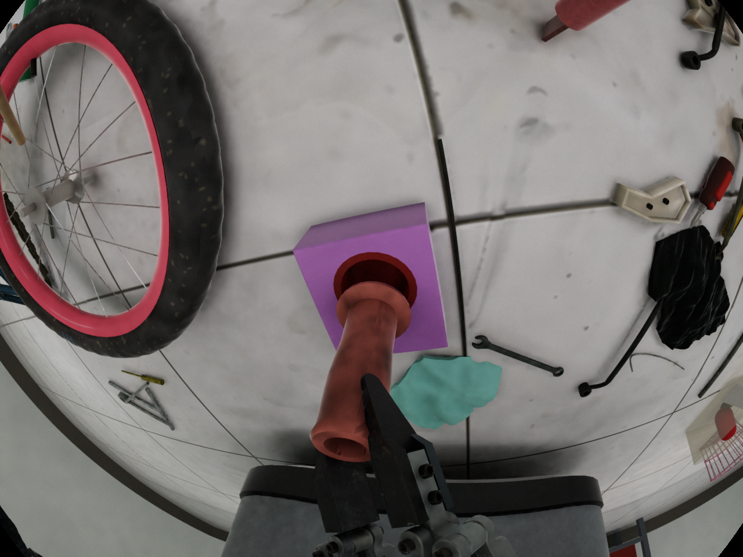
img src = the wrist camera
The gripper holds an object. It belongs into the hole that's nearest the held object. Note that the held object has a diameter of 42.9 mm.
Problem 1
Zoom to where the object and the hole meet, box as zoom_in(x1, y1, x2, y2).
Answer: zoom_in(250, 240, 520, 510)
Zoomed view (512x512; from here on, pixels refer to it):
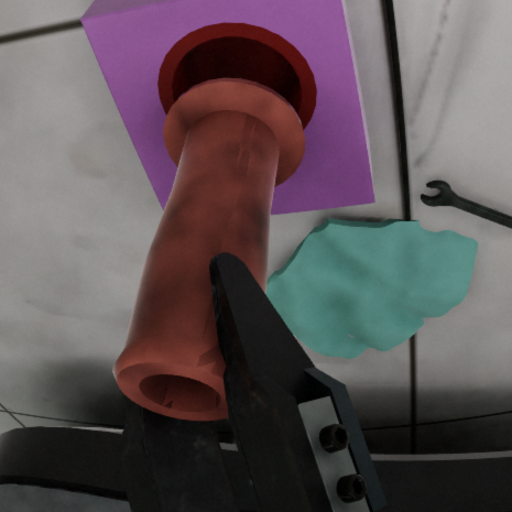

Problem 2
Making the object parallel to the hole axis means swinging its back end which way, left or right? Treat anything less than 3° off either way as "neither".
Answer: neither
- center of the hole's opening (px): (236, 94)
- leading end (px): (234, 136)
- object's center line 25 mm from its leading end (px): (223, 192)
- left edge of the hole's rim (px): (172, 81)
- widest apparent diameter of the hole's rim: 130 px
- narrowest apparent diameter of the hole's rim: 107 px
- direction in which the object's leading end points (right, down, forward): [0.13, -0.52, 0.84]
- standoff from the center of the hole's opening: 22.1 mm
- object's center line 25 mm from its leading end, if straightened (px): (223, 192)
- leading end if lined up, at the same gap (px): (227, 134)
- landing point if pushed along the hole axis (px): (242, 95)
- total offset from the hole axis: 2.2 mm
